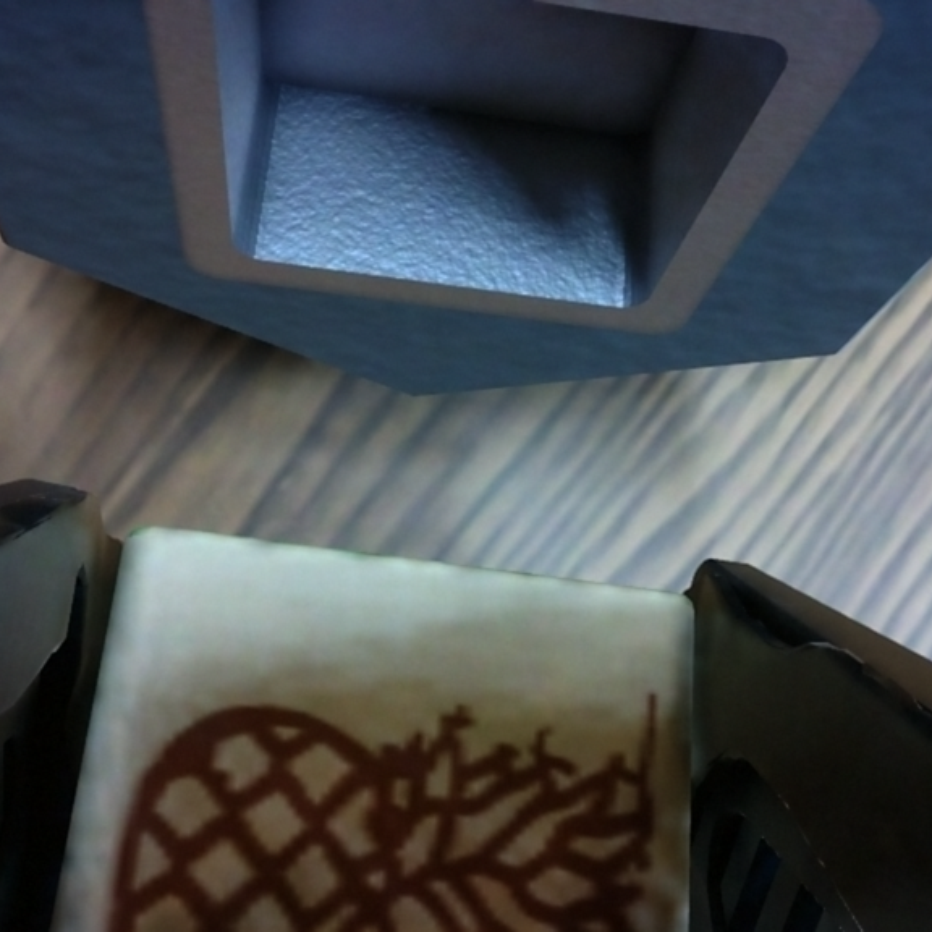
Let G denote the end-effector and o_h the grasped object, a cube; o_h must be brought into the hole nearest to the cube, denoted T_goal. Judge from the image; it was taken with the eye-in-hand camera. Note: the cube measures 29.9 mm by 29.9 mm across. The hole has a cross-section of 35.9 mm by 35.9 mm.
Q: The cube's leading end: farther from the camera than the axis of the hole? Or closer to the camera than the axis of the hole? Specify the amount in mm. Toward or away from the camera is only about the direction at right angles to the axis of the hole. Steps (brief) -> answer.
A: Leading end at (391, 620), hole at (469, 167)
Gap along the axis ≈ 34.6 mm
Pushed straight in, it lands at (436, 149)
Its miss has a component of 14.0 px closer to the camera
Scale that way ≈ 8.02 px/mm
Offset = 14.0 / 8.02 = 1.7 mm
Final answer: 1.7 mm closer

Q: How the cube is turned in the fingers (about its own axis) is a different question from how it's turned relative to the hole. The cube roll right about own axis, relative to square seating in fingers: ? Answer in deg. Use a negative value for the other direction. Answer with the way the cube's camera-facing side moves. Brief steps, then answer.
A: Across its leading end, its midline runs from (146, 591) to (624, 648)
Square in the fingers, that would run from (146, 592) to (625, 647)
So it's rolled about 1° right
Final answer: +1

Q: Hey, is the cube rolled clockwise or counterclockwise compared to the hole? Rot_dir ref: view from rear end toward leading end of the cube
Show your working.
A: Across its leading end, its midline runs from (146, 591) to (624, 648)
Matched to the hole, that would run from (147, 592) to (625, 647)
So it's rolled about 2° clockwise
Final answer: Clockwise

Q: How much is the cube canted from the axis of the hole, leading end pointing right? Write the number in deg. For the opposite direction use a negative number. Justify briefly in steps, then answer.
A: Leading end at (391, 620)
10 mm back along its center line: (373, 785)
If it were straight, that would be at (375, 786)
The difference has a component of 1.7 px left
At about 16.92 px/mm, that's 1.7 / 16.92 = 0.1 mm
Its rear end leans asin(0.1 / 10) = 1° that way, so its leading end points right
Final answer: +1

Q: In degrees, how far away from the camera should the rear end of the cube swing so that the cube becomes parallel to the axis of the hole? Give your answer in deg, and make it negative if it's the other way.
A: 0
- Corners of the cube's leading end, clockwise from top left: (122, 517), (705, 592), (567, 688), (162, 641)
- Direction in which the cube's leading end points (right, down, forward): [0.08, -0.93, 0.35]
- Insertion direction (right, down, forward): [0.07, -0.93, 0.35]
